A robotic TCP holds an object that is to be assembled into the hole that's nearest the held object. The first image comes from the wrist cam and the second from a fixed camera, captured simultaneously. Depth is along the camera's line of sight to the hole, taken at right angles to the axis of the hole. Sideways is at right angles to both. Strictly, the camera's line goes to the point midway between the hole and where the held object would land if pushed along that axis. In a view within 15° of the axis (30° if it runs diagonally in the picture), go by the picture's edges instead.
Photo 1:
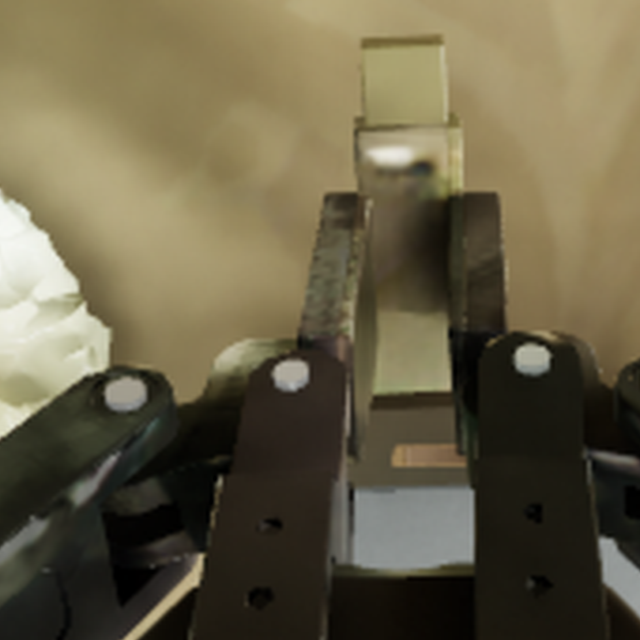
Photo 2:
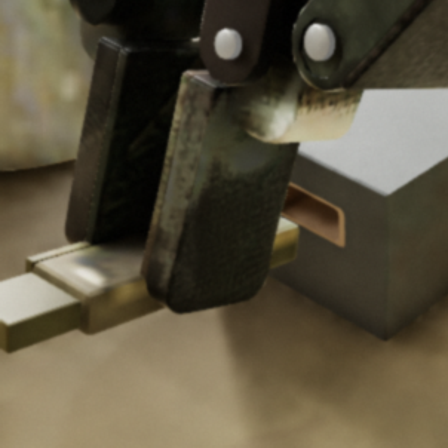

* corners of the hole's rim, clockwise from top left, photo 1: [402, 447], [500, 444], [501, 462], [400, 465]
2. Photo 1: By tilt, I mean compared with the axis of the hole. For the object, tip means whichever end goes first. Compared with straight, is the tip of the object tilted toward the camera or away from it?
The tip is tilted 13° away from the camera.
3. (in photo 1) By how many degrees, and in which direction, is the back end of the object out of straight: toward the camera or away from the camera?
13°, toward the camera
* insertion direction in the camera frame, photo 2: [0.60, -0.41, 0.68]
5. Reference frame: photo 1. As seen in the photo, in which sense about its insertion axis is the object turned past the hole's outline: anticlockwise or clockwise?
anticlockwise
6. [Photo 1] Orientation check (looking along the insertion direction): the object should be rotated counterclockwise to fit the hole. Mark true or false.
False
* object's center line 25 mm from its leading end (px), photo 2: [157, 264]
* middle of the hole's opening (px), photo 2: [307, 210]
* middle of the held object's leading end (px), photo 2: [269, 226]
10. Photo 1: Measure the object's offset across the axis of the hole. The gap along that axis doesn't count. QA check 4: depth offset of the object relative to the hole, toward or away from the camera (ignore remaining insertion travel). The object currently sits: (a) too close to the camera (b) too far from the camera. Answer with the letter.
a
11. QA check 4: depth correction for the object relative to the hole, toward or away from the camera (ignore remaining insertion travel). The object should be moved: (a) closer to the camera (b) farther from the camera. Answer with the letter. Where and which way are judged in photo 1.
b
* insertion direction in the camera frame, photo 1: [0.04, 0.99, 0.11]
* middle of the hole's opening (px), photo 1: [451, 455]
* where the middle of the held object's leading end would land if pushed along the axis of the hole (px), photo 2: [324, 193]
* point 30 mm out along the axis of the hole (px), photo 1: [444, 272]
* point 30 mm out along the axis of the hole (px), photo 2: [186, 284]
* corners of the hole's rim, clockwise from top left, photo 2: [277, 178], [338, 209], [339, 243], [278, 210]
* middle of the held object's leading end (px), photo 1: [419, 382]
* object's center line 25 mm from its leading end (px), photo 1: [412, 237]
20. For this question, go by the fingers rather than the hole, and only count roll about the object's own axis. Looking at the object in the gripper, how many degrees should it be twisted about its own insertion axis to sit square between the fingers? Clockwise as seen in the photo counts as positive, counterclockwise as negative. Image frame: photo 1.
3°
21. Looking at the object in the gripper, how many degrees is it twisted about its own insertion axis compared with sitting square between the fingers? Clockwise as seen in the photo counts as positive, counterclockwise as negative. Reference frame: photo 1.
-3°
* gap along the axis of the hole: 14.2 mm
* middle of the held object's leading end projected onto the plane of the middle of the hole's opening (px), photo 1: [422, 470]
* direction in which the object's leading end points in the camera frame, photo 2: [0.58, -0.21, 0.79]
